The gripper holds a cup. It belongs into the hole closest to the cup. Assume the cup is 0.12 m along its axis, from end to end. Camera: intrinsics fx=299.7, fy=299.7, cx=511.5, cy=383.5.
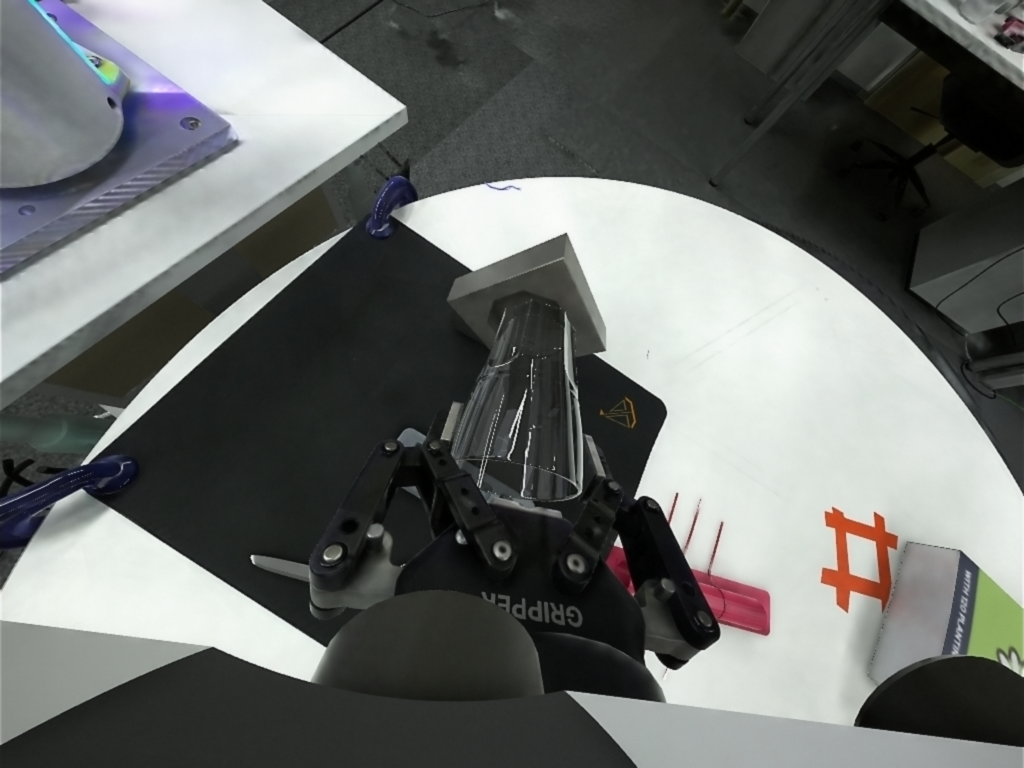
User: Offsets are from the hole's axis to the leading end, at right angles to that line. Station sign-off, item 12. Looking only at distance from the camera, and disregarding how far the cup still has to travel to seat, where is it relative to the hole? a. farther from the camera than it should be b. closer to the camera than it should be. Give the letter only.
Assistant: b

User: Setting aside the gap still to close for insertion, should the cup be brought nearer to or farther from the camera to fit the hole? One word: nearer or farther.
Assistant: farther

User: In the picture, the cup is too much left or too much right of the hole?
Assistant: Too much right

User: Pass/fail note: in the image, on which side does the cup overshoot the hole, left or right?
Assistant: Right
